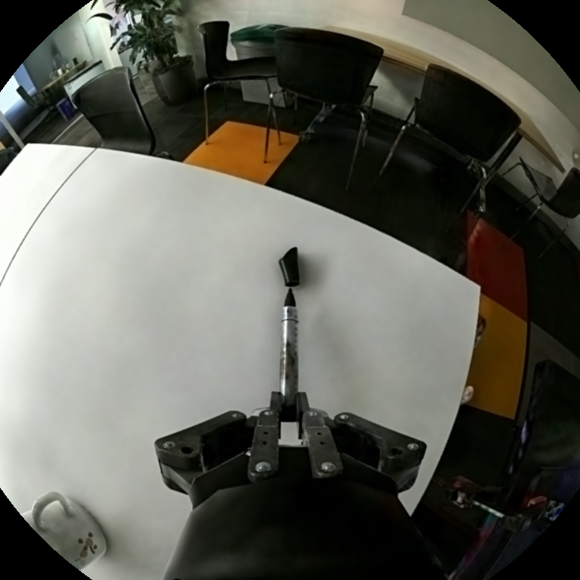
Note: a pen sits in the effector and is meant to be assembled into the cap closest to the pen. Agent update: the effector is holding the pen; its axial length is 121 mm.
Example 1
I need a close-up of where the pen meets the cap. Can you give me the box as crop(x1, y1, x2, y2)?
crop(240, 240, 340, 340)
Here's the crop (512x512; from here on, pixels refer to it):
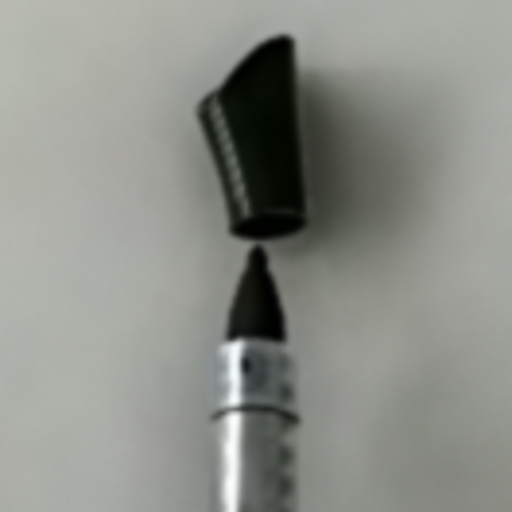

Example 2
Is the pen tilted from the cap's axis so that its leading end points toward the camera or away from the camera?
away

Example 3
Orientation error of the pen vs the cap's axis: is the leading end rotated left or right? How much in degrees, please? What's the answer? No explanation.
right, 6 degrees

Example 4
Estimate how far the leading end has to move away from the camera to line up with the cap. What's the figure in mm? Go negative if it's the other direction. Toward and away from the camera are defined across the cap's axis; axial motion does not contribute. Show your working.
Leading end at (257, 245), cap at (269, 225)
Gap along the axis ≈ 6.2 mm
Pushed straight in, it lands at (253, 214)
Its miss has a component of 13.5 px toward the camera
Scale that way ≈ 1.89 px/mm
Offset = 13.5 / 1.89 = 7.1 mm
So: 7.1
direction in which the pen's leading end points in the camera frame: [0.01, -0.85, 0.53]
